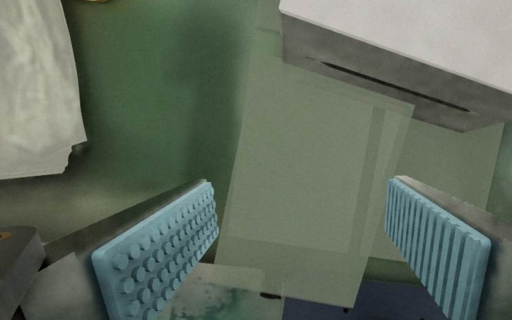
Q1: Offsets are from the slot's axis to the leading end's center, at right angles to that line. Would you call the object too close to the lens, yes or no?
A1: Yes
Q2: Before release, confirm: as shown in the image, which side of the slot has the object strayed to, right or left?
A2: Left
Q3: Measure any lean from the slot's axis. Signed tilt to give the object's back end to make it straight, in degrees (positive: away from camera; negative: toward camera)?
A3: -5°
